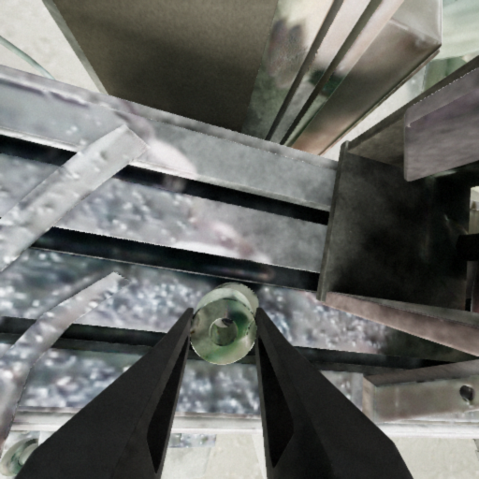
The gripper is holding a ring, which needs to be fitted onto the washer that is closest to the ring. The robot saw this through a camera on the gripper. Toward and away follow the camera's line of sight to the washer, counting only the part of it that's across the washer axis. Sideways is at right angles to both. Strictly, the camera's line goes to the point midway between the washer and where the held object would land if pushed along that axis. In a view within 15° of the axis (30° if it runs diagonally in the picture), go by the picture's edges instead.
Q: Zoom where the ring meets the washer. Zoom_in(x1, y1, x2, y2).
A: zoom_in(150, 250, 270, 370)
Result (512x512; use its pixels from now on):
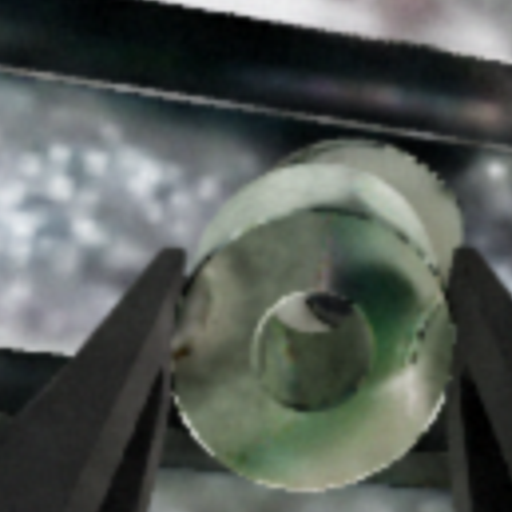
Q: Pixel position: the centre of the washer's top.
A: (353, 276)
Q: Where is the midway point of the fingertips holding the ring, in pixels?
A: (318, 277)
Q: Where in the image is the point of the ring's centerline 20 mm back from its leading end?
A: (313, 349)
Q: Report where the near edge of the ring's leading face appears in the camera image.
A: (267, 171)
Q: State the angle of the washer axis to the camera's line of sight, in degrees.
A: 18°
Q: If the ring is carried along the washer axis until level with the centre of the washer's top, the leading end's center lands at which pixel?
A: (310, 267)
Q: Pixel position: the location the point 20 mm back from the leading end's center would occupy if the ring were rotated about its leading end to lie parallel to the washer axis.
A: (328, 326)
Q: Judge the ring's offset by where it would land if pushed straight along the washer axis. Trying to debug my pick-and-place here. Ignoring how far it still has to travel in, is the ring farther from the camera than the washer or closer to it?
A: Closer
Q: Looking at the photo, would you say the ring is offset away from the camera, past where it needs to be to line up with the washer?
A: No
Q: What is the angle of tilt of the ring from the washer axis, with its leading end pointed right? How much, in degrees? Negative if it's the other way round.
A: +9
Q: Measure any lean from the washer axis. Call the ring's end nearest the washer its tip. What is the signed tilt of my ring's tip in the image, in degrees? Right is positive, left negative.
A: 9°
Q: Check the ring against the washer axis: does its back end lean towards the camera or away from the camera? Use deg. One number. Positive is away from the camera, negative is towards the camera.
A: +6
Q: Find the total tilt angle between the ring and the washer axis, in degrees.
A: 10°
